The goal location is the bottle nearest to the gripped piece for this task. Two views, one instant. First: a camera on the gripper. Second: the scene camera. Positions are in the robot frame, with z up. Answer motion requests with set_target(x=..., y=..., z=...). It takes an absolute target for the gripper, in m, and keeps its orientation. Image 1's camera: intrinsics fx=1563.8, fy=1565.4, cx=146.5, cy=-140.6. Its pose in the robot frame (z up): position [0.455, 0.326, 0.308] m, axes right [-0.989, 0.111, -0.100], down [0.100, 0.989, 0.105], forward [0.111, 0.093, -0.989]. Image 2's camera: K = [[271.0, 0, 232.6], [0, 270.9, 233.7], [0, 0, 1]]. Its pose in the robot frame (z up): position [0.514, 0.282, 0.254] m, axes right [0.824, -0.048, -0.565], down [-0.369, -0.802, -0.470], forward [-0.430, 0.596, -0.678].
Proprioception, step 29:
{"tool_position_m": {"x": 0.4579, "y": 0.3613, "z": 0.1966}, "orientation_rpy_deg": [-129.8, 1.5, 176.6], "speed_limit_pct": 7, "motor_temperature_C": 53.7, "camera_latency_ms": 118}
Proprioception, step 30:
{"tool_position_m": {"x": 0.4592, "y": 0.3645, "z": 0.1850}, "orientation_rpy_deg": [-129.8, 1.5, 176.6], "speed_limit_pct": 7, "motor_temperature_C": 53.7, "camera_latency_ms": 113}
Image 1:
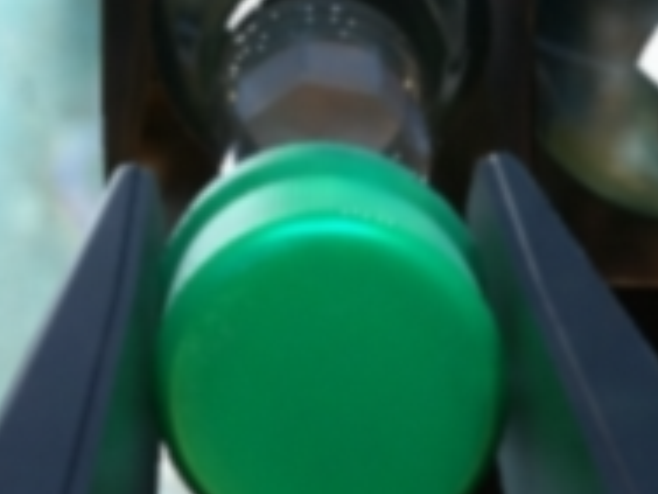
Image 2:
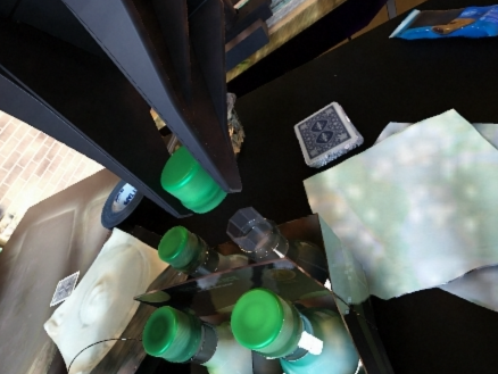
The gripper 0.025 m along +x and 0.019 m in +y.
set_target(x=0.4842, y=0.3835, z=0.1850)
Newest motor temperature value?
53.7 C
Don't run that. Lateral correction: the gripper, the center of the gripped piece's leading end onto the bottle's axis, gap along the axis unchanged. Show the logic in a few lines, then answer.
Now at {"x": 0.4592, "y": 0.3645, "z": 0.1850}
Move by {"x": -0.0009, "y": -0.0015, "z": 0.0000}
x: 0.4592 - 0.0009 = 0.4583
y: 0.3645 - 0.0015 = 0.3630
z: 0.1850 + 0.0000 = 0.1850
Final answer: set_target(x=0.4583, y=0.3630, z=0.1850)
